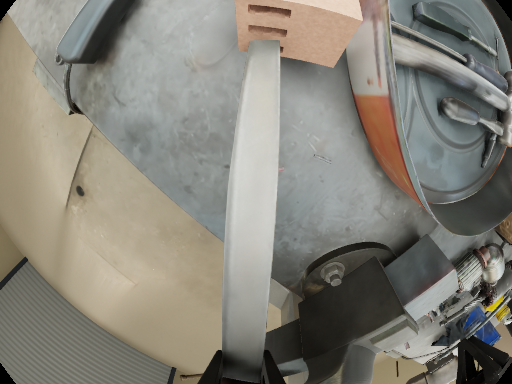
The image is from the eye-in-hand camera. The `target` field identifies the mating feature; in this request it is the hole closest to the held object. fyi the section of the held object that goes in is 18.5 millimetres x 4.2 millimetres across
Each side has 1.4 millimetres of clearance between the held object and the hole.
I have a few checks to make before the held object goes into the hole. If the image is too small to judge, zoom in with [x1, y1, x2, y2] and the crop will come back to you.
[170, 0, 330, 160]
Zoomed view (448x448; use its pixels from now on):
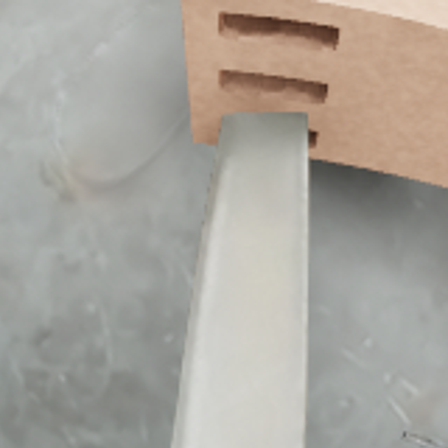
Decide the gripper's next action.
Tilt the held object's back end 4° to the left, pivoting on its leading end. Roll it 9° clockwise, as seen from its back end. Move the held object 2.8 mm nearer to the camera. Then slide it straight in.
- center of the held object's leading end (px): (265, 118)
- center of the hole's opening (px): (273, 87)
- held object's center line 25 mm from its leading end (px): (257, 219)
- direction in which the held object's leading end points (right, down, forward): [0.08, -1.00, 0.01]
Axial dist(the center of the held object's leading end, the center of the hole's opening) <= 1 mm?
no
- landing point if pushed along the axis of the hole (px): (270, 95)
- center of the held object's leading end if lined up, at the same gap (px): (268, 109)
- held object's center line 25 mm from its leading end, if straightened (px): (246, 216)
